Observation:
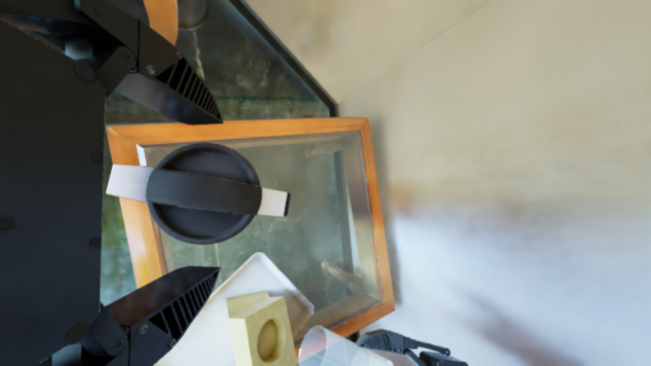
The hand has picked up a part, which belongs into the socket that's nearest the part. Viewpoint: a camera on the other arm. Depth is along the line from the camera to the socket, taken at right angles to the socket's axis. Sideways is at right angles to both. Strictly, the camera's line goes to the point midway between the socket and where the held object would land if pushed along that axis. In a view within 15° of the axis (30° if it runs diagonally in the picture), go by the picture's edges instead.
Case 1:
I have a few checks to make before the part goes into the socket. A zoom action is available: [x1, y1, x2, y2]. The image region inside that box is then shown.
[220, 206, 380, 366]
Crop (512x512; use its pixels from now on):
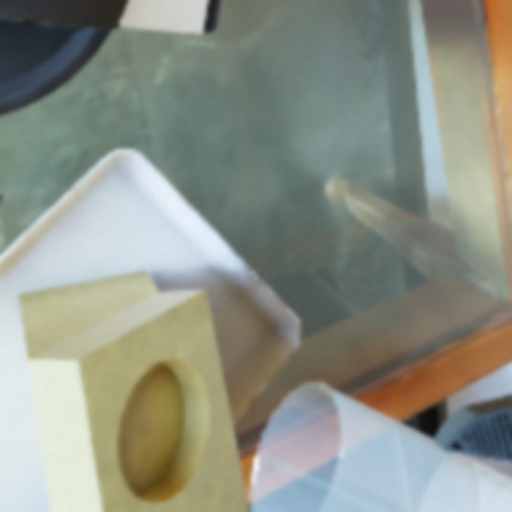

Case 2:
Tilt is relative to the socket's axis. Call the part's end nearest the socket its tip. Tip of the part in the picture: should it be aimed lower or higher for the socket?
lower

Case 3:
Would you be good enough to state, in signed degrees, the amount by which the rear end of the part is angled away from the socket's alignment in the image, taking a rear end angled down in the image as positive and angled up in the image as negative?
+13°

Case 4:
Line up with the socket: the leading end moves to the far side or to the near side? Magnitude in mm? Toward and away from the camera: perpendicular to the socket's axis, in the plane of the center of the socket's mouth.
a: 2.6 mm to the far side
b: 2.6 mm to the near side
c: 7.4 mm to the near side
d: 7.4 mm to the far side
d

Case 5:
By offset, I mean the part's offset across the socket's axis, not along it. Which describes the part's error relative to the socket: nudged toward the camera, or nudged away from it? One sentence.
It's nudged toward the camera.

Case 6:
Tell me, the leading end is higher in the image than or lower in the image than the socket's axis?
Lower

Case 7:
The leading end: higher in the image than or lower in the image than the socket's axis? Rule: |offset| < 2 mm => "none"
Lower
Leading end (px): (298,460)
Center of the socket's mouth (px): (166,427)
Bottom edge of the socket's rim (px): (153,502)
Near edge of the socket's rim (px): (120,422)
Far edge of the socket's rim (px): (208,431)
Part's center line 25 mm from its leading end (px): (338,479)
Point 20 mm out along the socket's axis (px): (190,429)
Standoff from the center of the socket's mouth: 105.9 mm
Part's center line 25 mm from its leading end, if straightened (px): (339,464)
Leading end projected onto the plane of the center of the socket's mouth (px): (153,445)
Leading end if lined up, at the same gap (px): (309,439)
